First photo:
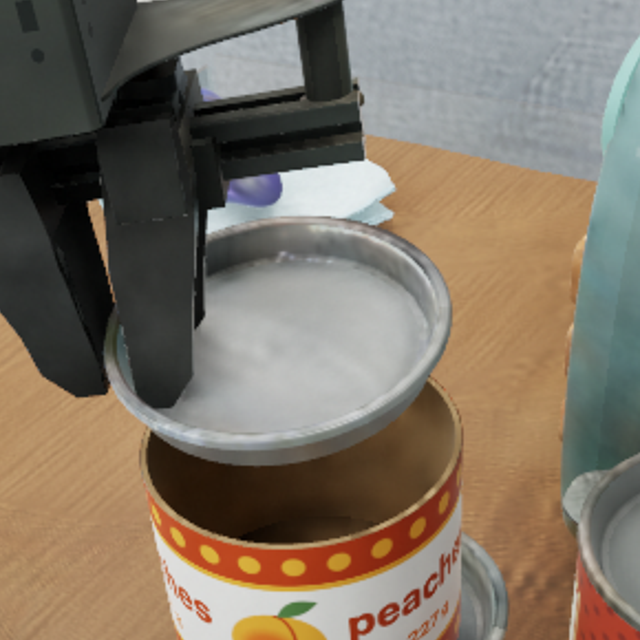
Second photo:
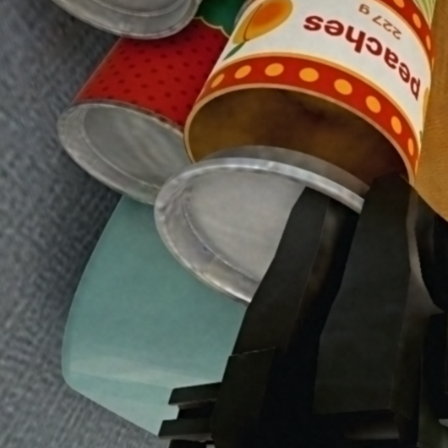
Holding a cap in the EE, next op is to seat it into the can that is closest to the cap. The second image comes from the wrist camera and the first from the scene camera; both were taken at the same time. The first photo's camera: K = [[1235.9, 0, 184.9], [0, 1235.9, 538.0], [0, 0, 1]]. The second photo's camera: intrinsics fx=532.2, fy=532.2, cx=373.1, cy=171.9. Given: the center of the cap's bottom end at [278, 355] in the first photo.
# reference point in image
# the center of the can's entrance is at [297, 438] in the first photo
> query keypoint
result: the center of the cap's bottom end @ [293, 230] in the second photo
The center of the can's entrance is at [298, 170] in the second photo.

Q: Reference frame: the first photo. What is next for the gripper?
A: Tilt the cap's tail end 2° right and 5° away from the camera, pivoting on its leading end. Shift the cap 0.0020 m right and 0.0032 m towards the camera. Then guide it straight in.
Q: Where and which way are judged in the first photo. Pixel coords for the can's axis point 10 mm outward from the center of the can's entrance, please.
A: [293, 398]
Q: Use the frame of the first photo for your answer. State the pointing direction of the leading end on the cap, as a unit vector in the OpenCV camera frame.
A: [0.18, 0.65, 0.74]
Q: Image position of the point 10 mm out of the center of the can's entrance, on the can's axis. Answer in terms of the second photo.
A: [288, 199]
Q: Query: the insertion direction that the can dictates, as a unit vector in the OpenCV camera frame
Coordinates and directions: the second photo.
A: [0.18, -0.78, 0.60]
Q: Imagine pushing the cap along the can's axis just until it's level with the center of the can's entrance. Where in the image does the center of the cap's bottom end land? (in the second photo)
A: [311, 174]
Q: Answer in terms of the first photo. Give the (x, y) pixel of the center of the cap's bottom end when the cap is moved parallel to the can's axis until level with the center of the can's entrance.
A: [286, 429]
